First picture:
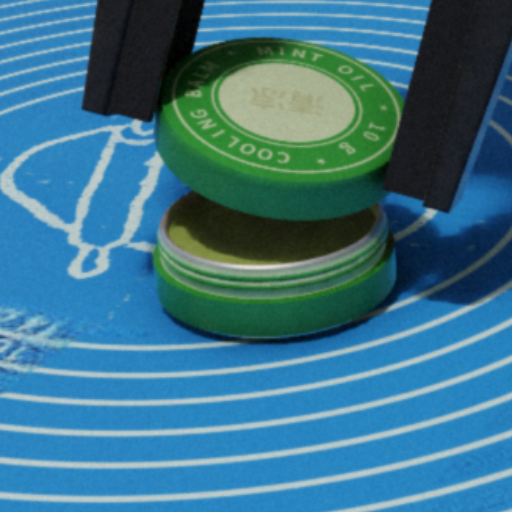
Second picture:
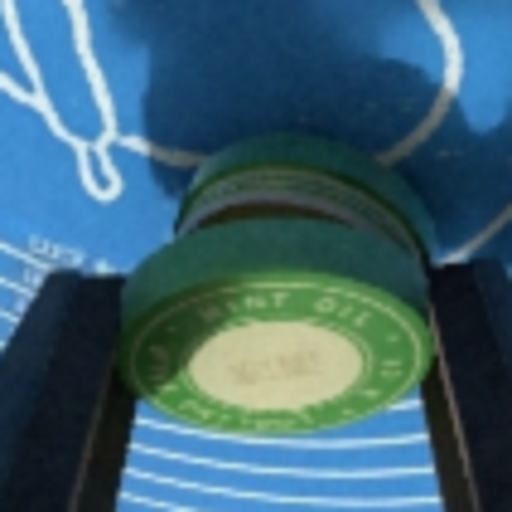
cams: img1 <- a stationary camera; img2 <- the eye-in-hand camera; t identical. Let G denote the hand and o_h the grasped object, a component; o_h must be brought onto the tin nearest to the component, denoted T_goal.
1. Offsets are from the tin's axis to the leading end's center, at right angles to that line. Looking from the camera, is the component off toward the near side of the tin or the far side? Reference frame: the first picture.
Far side
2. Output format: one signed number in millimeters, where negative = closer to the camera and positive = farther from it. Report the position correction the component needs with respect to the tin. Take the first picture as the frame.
-7.9
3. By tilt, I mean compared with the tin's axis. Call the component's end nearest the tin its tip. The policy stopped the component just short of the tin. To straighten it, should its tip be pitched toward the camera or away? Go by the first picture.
Its tip should be pitched toward the camera.
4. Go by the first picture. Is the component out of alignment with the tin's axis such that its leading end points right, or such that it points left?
Left
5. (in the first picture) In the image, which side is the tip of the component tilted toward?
Left
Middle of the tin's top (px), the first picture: (271, 216)
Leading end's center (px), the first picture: (280, 142)
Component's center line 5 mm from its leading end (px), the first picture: (284, 119)
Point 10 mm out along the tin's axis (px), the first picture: (267, 165)
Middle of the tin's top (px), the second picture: (292, 292)
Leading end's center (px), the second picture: (276, 310)
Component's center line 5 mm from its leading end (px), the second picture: (276, 342)
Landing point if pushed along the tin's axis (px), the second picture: (293, 255)
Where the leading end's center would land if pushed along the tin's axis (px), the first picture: (284, 197)
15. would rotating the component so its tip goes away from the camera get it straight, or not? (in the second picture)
yes
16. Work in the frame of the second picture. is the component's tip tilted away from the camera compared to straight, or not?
no
